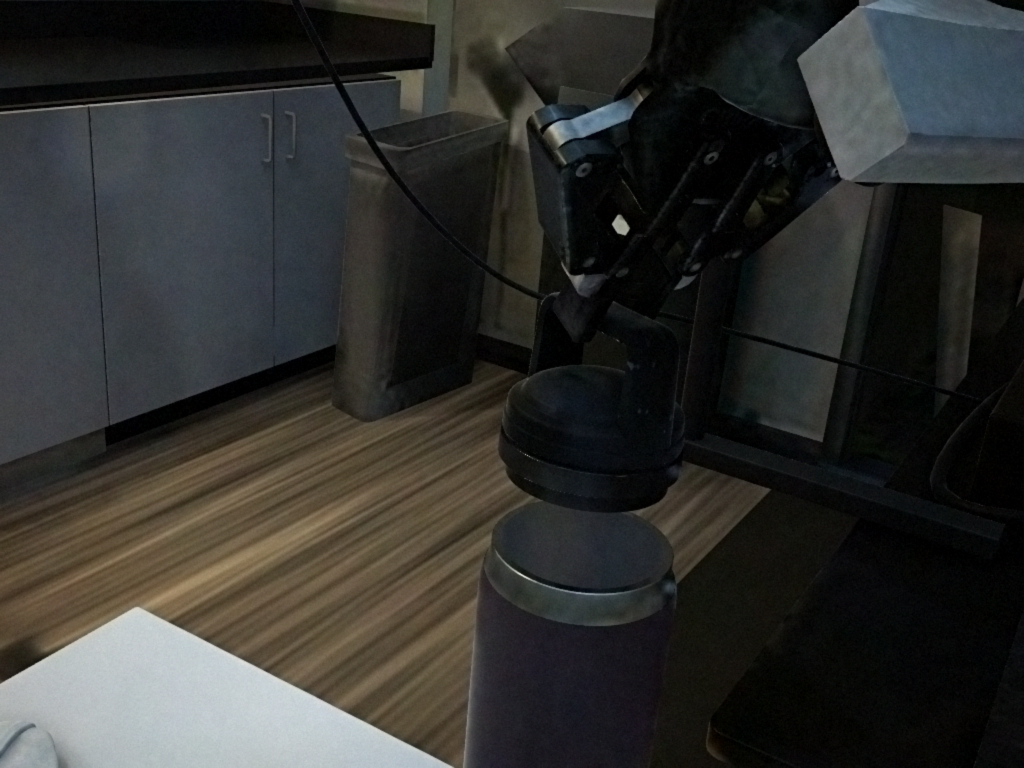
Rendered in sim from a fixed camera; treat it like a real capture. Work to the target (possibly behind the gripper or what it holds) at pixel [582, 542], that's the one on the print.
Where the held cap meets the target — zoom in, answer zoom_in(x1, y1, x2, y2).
zoom_in(340, 270, 830, 760)
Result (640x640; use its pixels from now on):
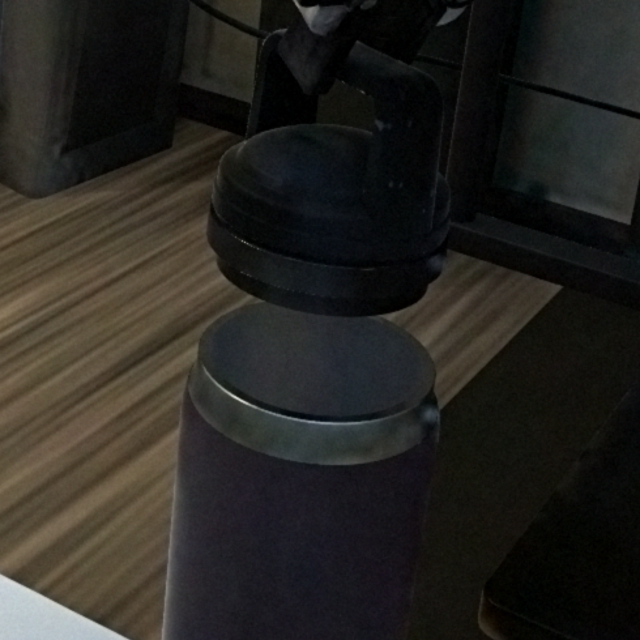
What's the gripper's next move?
Tilt the held cap's back end 2° toward the camera, pivoting on its leading end. Shift the held cap 1.9 mm right and 8.7 mm toward the camera. Then guide it straight in.
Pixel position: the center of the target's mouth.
(316, 356)
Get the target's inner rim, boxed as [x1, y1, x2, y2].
[210, 304, 423, 415]
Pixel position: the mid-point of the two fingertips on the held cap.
(336, 70)
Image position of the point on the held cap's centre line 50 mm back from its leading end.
(342, 122)
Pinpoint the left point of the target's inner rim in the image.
(210, 342)
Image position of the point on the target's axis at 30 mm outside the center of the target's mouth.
(326, 274)
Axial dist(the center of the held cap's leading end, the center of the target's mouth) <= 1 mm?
No
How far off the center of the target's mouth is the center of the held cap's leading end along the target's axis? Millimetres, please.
28.1 mm
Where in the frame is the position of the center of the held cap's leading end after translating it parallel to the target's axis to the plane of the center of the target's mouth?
(312, 342)
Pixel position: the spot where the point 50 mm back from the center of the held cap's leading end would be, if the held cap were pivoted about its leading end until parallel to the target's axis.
(339, 124)
